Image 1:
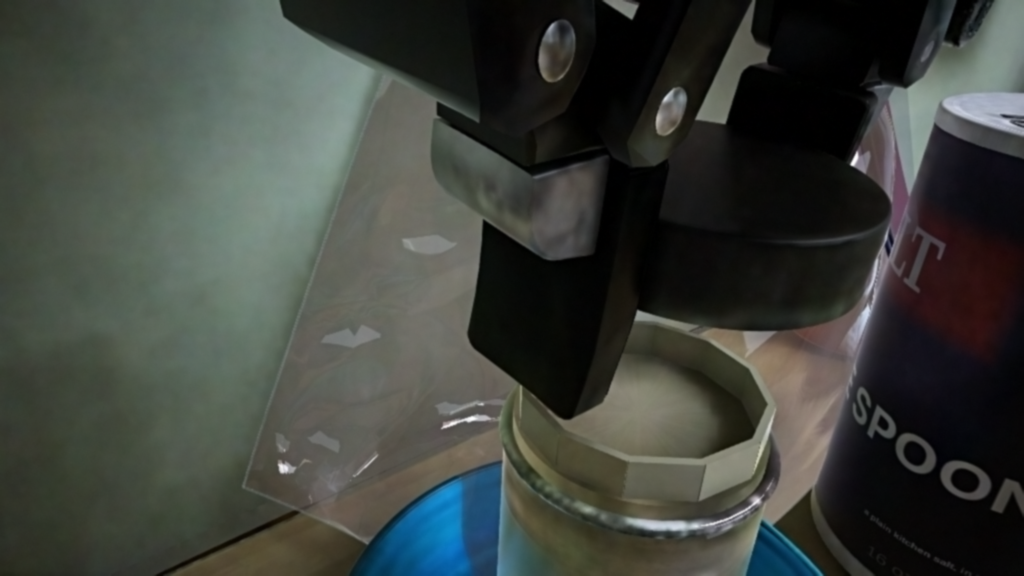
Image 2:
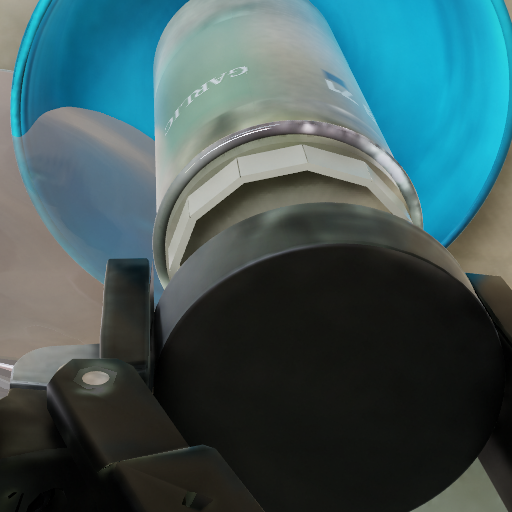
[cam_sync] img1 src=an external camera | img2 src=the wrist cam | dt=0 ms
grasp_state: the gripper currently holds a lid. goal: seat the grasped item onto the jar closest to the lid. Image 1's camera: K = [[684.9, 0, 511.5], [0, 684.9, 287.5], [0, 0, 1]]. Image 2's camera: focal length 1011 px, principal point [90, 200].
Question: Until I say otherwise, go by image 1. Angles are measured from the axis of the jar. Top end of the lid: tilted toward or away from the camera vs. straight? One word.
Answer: toward

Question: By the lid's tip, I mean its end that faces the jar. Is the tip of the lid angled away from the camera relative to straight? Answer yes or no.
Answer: yes

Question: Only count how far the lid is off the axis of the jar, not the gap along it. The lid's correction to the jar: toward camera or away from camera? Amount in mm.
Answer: Away from camera, 1 mm.

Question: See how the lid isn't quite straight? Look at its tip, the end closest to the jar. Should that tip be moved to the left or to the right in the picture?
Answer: Right

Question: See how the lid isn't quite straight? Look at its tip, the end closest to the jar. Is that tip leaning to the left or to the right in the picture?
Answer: Left
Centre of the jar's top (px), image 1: [643, 380]
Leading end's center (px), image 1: [691, 241]
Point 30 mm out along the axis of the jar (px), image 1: [669, 219]
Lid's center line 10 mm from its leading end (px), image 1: [706, 180]
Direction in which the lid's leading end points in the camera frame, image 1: [-0.09, 0.86, 0.50]
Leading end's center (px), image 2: [312, 350]
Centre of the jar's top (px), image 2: [293, 274]
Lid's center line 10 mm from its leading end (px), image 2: [323, 389]
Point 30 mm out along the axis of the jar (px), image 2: [320, 382]
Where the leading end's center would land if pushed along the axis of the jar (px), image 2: [289, 256]
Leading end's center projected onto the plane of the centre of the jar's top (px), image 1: [665, 387]
